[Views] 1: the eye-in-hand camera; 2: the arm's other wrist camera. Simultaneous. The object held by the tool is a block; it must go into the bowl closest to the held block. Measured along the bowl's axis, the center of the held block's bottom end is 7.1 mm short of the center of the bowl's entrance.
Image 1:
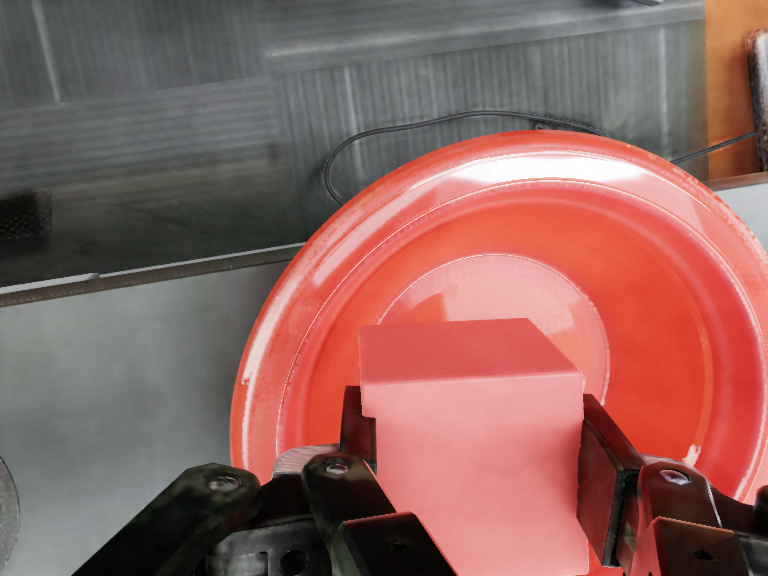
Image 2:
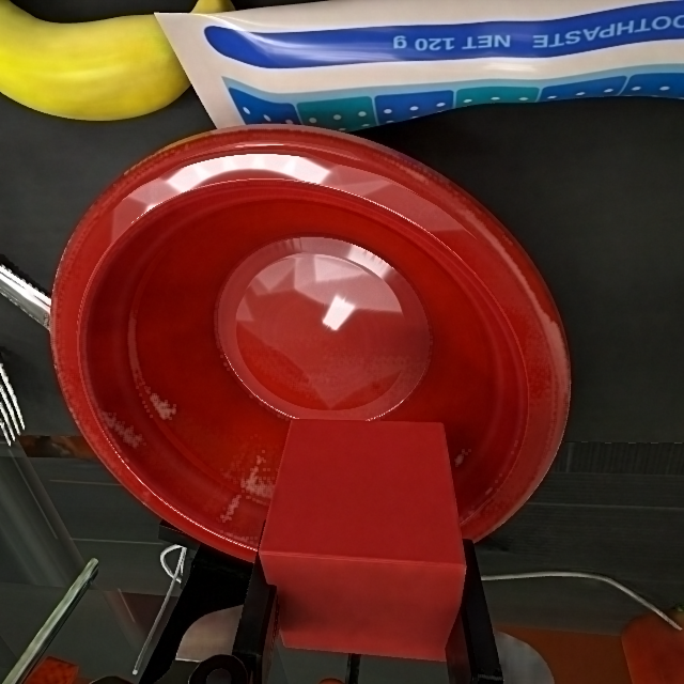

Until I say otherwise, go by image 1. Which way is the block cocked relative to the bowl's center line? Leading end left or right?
right
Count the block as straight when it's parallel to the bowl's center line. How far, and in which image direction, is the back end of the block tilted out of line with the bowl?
6° to the left
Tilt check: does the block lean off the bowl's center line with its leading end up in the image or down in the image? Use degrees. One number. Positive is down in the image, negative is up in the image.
+4
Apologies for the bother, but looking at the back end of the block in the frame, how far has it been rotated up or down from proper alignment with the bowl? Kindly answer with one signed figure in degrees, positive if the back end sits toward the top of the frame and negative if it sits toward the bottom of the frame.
+4°
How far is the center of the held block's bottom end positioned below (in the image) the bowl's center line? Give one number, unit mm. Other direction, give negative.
-16
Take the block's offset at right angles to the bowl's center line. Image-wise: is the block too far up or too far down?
Too far up
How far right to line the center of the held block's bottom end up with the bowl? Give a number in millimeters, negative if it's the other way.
+28
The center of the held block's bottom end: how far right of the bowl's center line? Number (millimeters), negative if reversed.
-28
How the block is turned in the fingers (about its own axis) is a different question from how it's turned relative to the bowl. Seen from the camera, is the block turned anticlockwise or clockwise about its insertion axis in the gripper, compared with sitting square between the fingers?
Anticlockwise
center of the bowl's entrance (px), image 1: (534, 437)
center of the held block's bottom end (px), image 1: (448, 402)
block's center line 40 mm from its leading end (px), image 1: (471, 459)
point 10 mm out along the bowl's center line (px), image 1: (546, 452)
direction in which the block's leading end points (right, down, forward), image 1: [-0.04, -0.16, 0.99]
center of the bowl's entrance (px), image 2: (290, 411)
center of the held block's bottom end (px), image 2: (368, 471)
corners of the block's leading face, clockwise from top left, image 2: (291, 417), (448, 421), (436, 518), (302, 513)
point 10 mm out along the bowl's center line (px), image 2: (282, 429)
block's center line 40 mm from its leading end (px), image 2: (365, 587)
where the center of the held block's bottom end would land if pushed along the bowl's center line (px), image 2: (371, 456)
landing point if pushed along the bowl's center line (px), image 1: (442, 392)
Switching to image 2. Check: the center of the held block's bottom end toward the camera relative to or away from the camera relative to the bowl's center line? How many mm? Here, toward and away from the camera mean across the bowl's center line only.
away, 9 mm
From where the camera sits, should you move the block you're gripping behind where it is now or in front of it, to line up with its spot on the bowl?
In front
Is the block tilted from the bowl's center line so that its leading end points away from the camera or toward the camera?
toward
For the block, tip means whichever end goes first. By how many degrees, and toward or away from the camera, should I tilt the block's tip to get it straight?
3 degrees, away from the camera.
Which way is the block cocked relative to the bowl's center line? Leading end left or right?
left
